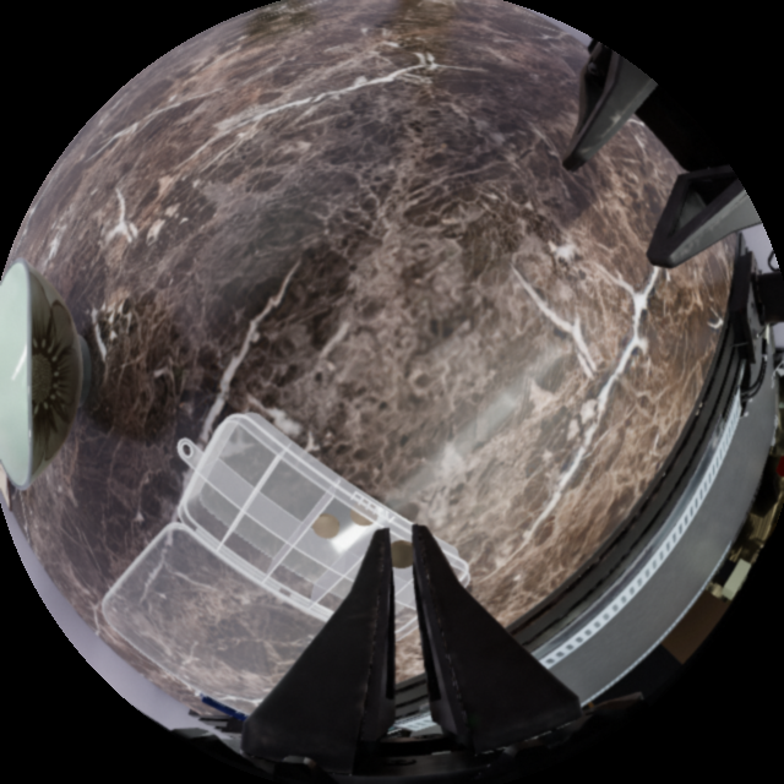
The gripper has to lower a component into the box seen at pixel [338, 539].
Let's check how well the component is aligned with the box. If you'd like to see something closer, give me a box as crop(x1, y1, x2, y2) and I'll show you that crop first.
crop(200, 300, 560, 660)
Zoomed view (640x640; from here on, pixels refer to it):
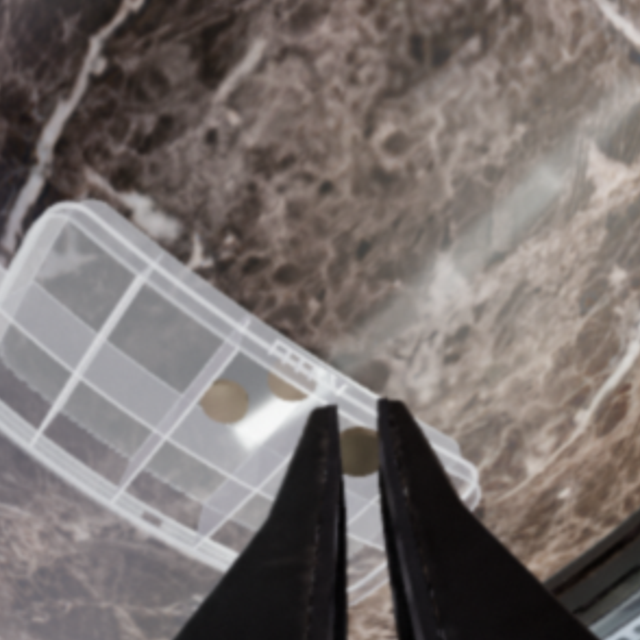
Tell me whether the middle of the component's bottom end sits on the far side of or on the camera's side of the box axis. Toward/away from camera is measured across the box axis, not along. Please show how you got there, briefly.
Leading end at (358, 444), box at (247, 426)
Gap along the axis ≈ 3.4 mm
Pushed straight in, it lands at (356, 436)
Its miss has a component of 9.3 px away from the camera
Scale that way ≈ 3.53 px/mm
Offset = 9.3 / 3.53 = 2.6 mm
Answer: far side
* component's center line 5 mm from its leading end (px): (359, 458)
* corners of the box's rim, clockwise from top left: (239, 350), (332, 409), (255, 489), (167, 437)
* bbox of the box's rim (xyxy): [167, 350, 332, 489]
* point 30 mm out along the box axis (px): (232, 519)
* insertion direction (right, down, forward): [-0.07, -0.08, 0.99]
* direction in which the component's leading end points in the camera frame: [-0.01, -0.05, 1.00]
